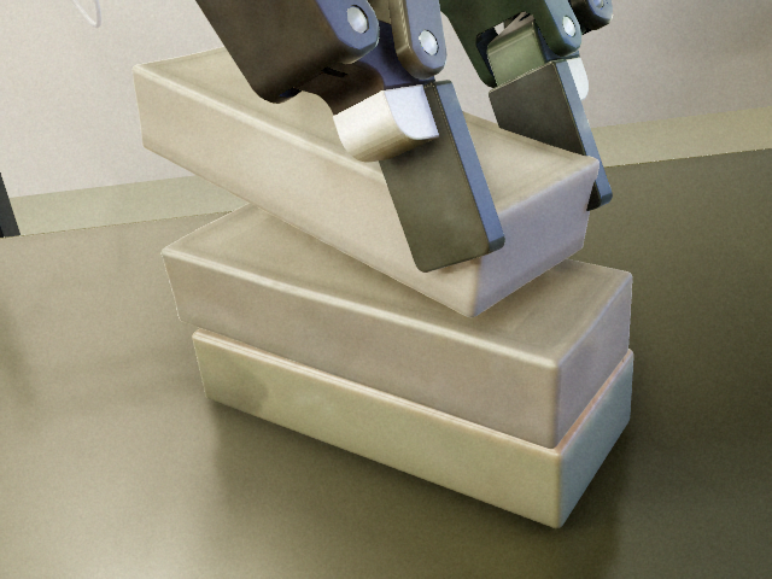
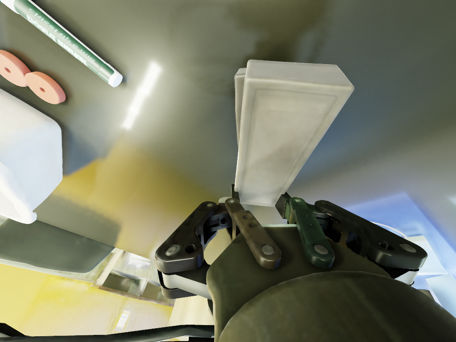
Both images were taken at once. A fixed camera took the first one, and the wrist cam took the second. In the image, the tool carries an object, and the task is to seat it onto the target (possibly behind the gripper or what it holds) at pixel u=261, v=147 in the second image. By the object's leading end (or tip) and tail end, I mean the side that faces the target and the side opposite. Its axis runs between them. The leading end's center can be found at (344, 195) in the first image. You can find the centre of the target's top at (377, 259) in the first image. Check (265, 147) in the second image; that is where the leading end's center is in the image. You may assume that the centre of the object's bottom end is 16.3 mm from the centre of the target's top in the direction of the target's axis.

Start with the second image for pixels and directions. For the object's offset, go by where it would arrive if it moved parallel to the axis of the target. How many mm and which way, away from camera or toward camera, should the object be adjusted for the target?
11.4 mm away from the camera.
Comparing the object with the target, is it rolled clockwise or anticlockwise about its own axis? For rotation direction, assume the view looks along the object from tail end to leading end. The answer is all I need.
Clockwise
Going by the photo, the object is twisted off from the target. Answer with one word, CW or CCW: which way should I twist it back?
CCW
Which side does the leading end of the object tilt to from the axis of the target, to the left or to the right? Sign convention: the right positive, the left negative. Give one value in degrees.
-1
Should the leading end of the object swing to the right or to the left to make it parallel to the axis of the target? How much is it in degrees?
1° right
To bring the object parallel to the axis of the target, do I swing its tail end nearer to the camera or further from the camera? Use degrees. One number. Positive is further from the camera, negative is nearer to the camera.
-8
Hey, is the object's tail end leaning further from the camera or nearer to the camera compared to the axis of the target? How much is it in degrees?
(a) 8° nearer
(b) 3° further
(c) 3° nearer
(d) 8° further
d
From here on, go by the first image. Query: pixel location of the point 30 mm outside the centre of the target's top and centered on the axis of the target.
(367, 160)
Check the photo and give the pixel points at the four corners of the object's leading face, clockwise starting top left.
(140, 149), (261, 111), (584, 250), (471, 322)
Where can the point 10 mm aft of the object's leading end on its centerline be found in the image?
(345, 163)
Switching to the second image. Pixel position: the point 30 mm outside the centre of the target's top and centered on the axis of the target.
(261, 167)
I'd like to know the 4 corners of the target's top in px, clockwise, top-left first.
(232, 75), (303, 69), (278, 189), (240, 187)
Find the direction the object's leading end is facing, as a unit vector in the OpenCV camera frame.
[0.11, -0.79, 0.60]
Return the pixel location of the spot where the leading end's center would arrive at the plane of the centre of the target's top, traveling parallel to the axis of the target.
(265, 137)
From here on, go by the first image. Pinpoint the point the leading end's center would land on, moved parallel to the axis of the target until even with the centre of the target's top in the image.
(351, 247)
